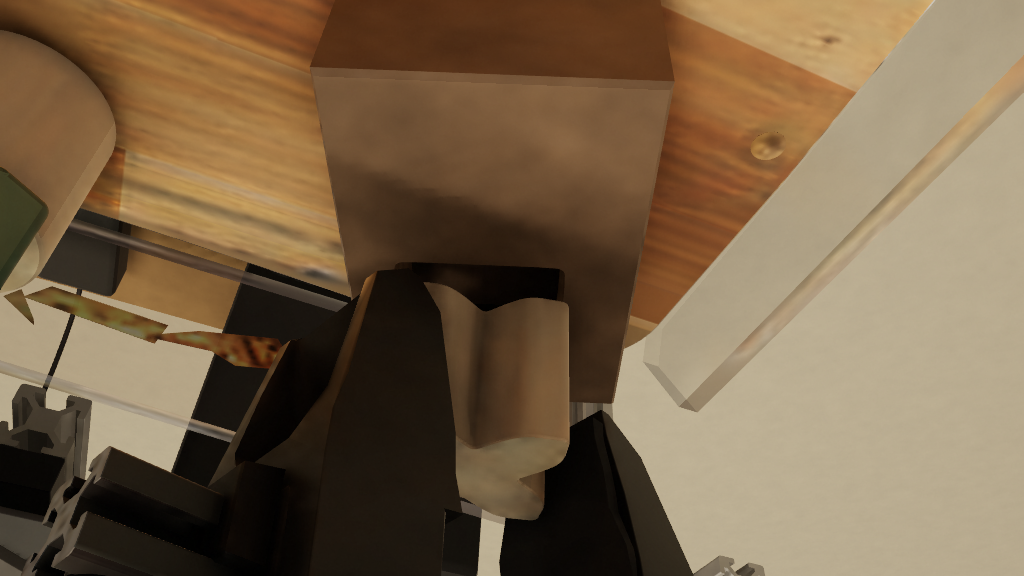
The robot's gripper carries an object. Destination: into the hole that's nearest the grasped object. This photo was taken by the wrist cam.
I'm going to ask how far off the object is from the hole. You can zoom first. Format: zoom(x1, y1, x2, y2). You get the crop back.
zoom(300, 140, 640, 480)
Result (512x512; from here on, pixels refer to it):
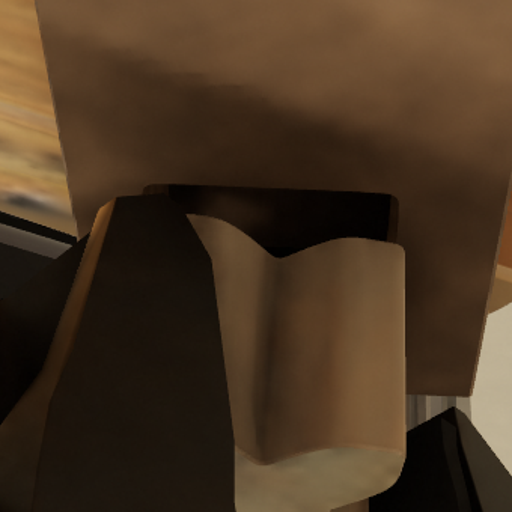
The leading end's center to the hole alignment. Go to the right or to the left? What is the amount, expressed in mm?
0.0 mm
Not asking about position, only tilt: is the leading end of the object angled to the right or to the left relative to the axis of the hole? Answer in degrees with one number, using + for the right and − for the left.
0
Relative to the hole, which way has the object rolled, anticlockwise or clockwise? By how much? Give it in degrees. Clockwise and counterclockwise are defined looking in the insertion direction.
8 degrees clockwise
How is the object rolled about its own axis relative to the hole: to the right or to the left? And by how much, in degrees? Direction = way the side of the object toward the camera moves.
8 degrees right
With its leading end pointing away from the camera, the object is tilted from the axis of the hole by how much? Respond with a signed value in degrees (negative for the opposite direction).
-1
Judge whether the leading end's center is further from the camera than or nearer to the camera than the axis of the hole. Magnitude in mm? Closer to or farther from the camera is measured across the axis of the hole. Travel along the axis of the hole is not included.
2.1 mm further
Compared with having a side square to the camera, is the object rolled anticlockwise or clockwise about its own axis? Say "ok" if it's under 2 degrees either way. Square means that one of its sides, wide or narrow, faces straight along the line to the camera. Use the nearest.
clockwise
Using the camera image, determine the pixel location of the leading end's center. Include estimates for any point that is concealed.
(268, 298)
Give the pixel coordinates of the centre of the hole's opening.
(271, 270)
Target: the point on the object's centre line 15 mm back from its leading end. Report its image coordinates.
(258, 417)
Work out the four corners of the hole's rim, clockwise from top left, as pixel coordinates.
(139, 182), (401, 193), (385, 347), (158, 337)
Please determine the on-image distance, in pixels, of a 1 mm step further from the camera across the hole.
6.1
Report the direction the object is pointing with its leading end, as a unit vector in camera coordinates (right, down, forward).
[0.04, -0.74, 0.67]
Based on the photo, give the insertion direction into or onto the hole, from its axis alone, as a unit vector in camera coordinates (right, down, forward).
[0.04, -0.73, 0.69]
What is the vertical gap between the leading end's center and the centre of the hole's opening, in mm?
2.2
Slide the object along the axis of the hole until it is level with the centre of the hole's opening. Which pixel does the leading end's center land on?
(270, 283)
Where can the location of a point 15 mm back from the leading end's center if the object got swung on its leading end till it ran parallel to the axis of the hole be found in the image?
(258, 415)
